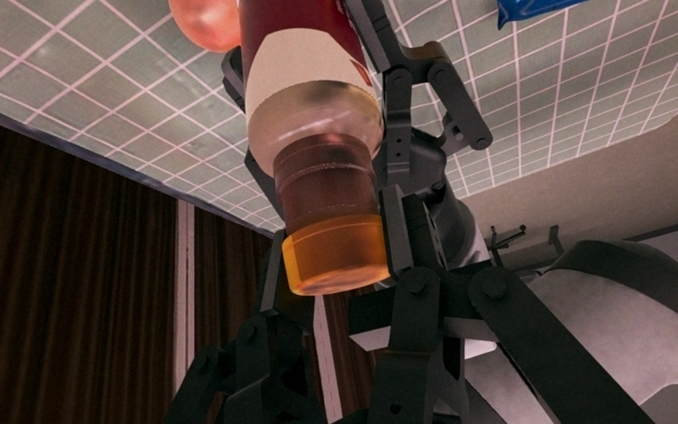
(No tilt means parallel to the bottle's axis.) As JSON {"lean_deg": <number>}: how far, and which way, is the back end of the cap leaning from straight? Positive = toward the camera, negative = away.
{"lean_deg": -4}
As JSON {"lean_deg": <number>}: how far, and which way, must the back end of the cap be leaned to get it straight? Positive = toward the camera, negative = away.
{"lean_deg": 4}
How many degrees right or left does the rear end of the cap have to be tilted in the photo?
2° left.
